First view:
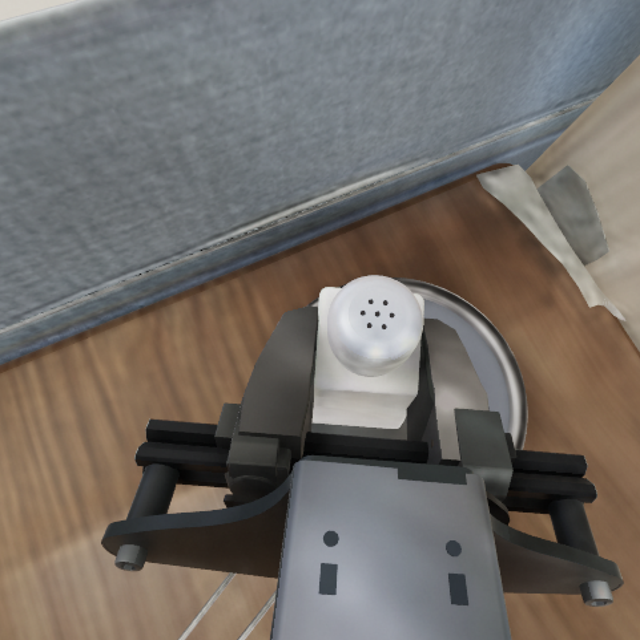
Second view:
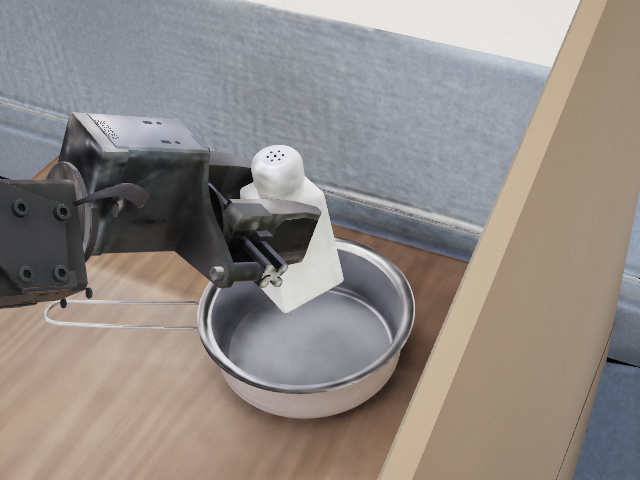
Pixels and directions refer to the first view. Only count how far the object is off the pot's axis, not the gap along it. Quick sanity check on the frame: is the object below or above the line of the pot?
Above
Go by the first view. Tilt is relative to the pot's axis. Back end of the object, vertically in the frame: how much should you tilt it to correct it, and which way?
3°, up
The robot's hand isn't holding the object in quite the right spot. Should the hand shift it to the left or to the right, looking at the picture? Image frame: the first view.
It should shift it to the right.
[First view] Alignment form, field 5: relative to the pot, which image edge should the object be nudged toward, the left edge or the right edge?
Right edge
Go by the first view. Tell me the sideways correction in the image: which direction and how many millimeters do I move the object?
Right, 14.8 mm
